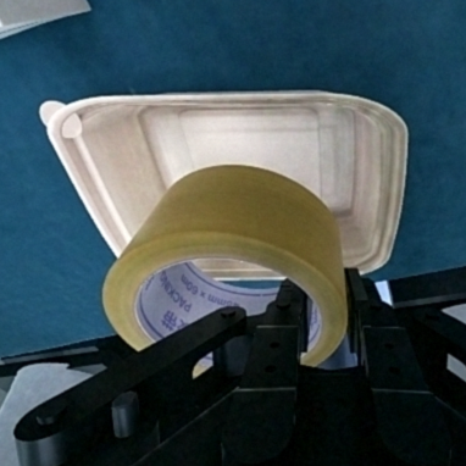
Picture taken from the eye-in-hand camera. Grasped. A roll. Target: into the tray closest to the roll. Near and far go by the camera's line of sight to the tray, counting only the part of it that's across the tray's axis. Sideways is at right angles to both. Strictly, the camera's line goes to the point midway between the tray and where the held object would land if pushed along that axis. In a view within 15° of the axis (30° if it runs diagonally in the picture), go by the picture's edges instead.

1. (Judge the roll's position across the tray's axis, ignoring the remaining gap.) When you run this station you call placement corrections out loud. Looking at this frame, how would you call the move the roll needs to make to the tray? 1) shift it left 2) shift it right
1
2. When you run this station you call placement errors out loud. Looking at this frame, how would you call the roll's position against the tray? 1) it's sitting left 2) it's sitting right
2
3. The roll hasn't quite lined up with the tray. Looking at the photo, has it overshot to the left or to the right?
It has overshot to the right.
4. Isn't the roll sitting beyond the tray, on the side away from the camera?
Yes
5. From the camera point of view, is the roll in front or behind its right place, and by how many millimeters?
Behind, 7 mm
